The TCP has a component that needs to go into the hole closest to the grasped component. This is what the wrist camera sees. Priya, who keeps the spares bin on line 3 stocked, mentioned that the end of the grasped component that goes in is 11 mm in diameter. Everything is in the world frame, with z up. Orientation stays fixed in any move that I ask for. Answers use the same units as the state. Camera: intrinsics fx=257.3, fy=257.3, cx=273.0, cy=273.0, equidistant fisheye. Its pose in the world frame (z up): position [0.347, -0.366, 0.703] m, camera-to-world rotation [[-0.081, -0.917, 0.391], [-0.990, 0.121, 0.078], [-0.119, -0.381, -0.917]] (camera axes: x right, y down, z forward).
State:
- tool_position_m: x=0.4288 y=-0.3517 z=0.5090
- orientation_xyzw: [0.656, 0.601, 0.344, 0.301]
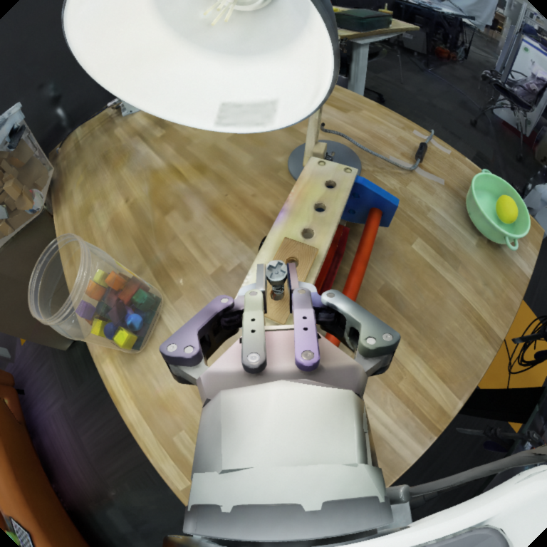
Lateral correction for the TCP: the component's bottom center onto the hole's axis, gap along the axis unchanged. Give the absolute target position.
x=0.4276 y=-0.3494 z=0.5090
